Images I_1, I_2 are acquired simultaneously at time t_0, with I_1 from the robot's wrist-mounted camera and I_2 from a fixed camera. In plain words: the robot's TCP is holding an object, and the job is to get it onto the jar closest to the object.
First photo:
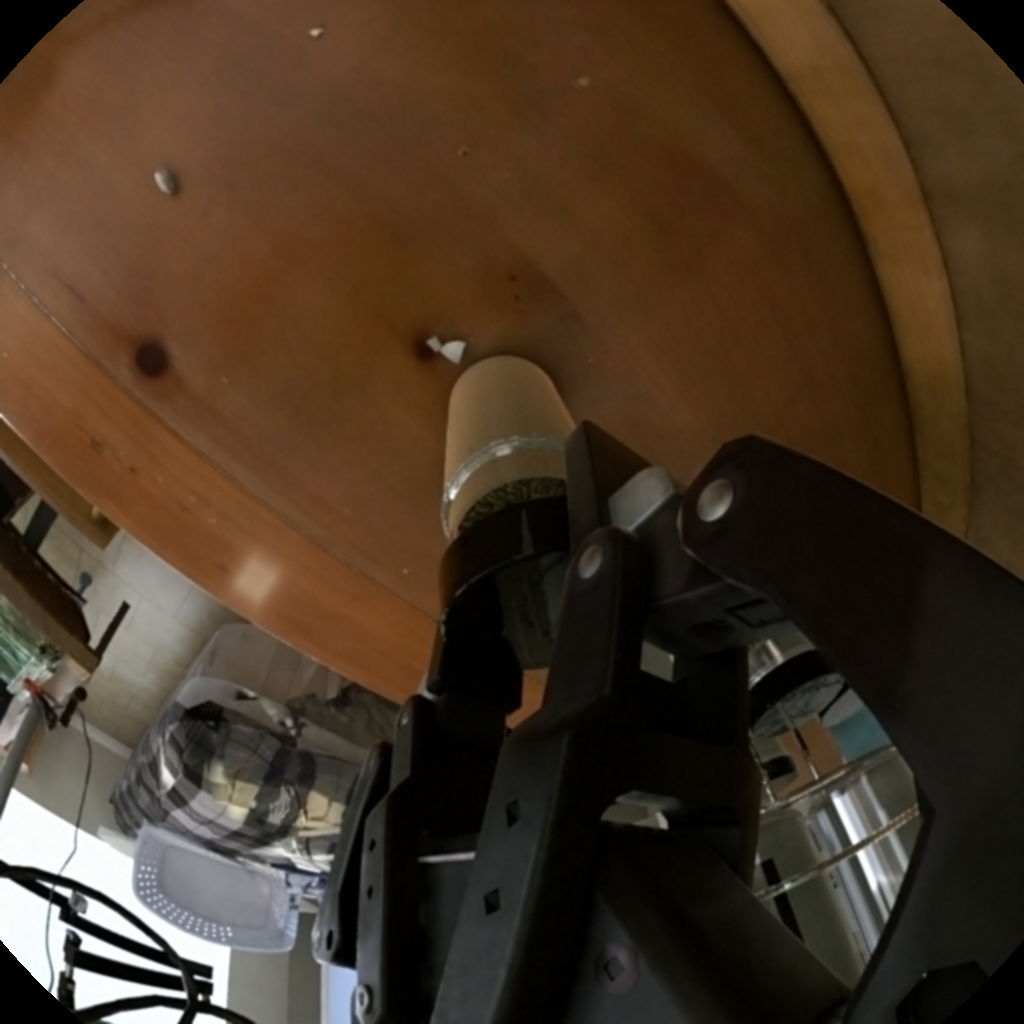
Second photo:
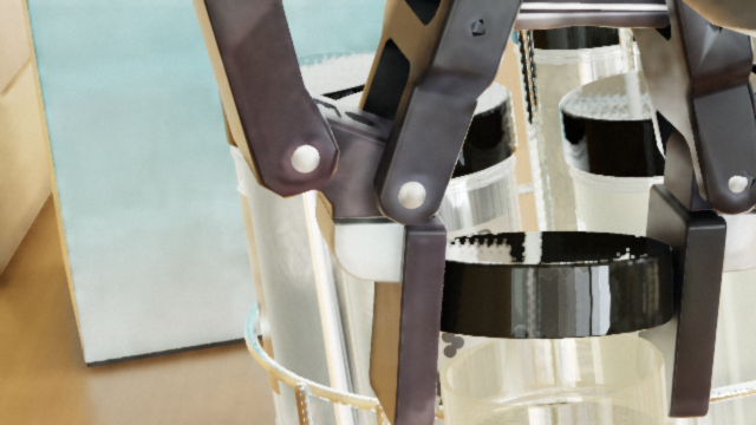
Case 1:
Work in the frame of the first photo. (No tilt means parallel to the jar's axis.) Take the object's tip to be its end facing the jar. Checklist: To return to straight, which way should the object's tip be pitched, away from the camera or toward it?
The tip should be pitched 11° away from the camera.
